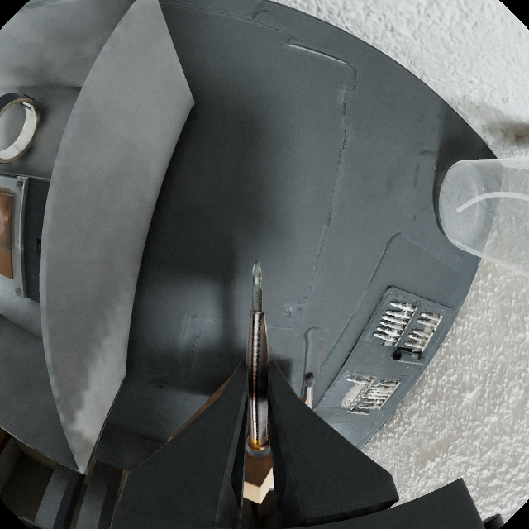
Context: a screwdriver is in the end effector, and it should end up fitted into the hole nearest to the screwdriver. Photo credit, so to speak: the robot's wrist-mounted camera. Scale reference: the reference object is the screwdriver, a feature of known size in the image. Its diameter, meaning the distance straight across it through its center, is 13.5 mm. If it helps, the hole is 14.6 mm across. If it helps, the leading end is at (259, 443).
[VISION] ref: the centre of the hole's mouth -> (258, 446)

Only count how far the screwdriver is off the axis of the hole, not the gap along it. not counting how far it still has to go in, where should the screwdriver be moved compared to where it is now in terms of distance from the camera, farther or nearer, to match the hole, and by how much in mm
nearer, 1.5 mm
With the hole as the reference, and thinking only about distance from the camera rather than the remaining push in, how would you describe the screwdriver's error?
Further from the camera than the target
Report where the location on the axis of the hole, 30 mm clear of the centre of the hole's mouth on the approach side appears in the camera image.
(258, 416)
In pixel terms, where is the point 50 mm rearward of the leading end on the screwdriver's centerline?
(258, 385)
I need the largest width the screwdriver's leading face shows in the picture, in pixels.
24 px
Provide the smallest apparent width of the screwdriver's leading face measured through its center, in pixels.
18 px
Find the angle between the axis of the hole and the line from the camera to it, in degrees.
31°
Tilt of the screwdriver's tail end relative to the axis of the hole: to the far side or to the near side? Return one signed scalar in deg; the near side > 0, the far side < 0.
-1
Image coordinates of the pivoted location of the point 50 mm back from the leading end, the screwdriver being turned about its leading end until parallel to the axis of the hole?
(258, 386)
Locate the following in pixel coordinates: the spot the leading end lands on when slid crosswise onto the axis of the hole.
(258, 445)
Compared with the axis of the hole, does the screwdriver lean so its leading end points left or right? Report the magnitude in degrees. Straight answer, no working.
0°
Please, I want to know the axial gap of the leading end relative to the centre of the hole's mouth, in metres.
0.0010 m
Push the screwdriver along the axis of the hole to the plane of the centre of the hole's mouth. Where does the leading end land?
(259, 444)
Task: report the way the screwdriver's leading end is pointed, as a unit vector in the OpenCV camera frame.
[-0.01, 0.96, 0.27]
